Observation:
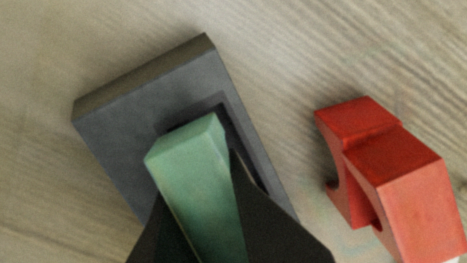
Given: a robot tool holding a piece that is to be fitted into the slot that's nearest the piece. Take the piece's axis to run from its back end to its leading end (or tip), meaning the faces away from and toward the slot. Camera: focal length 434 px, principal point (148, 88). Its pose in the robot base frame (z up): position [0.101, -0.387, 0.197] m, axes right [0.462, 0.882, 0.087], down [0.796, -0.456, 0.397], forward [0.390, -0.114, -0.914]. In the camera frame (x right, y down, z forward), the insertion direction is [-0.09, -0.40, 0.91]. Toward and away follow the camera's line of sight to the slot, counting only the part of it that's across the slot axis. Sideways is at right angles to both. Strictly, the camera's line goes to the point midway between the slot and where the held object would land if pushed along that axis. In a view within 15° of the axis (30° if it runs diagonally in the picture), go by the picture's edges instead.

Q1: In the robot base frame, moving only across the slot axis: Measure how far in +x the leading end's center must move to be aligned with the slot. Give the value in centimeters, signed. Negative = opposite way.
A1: 0.17

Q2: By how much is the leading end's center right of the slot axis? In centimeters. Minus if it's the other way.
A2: -0.38

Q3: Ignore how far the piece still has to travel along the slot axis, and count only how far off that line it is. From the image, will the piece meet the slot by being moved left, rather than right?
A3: No

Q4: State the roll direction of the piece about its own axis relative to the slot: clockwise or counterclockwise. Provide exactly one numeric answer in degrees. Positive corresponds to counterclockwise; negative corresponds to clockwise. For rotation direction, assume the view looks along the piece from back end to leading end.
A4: 3

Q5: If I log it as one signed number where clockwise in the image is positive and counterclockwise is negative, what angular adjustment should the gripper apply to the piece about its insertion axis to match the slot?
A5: 3°

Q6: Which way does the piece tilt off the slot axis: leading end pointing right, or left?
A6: right

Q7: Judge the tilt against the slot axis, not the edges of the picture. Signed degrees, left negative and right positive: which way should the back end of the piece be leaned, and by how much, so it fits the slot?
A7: +14°

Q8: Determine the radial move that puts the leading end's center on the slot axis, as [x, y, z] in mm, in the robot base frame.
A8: [1.7, 3.7, 0.0]

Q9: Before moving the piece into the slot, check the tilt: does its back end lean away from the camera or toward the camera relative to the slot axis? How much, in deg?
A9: toward, 18°

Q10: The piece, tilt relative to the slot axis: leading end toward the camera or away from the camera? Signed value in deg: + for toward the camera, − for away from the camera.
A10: -18

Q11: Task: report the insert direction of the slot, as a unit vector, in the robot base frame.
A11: [0.00, 0.00, -1.00]

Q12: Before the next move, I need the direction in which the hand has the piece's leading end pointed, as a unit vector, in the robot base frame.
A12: [0.33, 0.21, -0.92]

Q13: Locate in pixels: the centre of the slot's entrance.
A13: (218, 165)

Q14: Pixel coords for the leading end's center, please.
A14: (216, 182)

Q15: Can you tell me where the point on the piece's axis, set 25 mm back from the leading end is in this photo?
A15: (210, 207)

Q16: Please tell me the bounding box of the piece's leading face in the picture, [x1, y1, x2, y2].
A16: [157, 110, 277, 248]

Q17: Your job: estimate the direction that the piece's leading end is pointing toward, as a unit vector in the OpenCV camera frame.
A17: [0.25, -0.20, 0.95]

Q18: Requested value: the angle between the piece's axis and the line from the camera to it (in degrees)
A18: 24°

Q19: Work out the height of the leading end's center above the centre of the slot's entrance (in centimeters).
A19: 1.28 cm

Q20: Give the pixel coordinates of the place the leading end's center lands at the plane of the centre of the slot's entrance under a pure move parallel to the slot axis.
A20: (210, 166)
